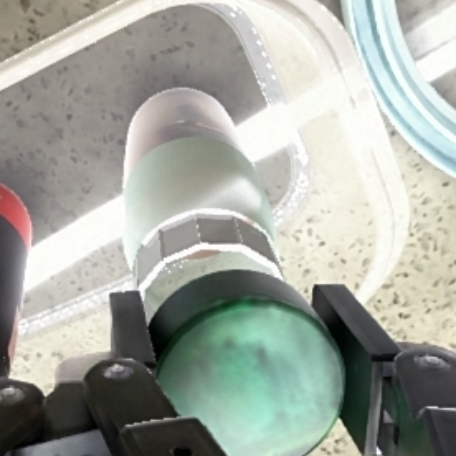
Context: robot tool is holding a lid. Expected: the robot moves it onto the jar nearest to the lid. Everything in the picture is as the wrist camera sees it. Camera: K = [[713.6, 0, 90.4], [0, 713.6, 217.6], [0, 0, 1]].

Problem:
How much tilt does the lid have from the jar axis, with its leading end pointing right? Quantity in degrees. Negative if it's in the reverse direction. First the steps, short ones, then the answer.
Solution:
Leading end at [231, 354]
10 mm back along its center line: [240, 376]
If it were straight, that would be at [237, 385]
The difference has a component of 4.2 px right
At about 4.73 px/mm, that's 4.2 / 4.73 = 0.9 mm
Its rear end leans asin(0.9 / 10) = 5° that way, so its leading end points left
Answer: -5
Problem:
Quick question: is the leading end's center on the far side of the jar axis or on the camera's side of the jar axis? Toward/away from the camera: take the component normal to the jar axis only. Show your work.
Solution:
Leading end at [231, 354], jar at [212, 309]
Gap along the axis ≈ 8.2 mm
Pushed straight on, it lands at [226, 332]
Its miss has a component of 24.9 px away from the camera
Scale that way ≈ 3.41 px/mm
Offset = 24.9 / 3.41 = 7.3 mm
Answer: far side
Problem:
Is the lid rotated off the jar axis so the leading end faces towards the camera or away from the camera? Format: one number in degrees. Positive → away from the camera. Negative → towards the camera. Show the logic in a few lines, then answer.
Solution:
If it were straight, the lid would be seen about 41° from end-on
It's seen about 30° from end-on
Its rear end leans 41 - 30 = 11° towards the camera, so its leading end points away from the camera
Answer: 11
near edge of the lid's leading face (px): [212, 270]
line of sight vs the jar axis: 37°
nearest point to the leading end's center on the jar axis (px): [216, 331]
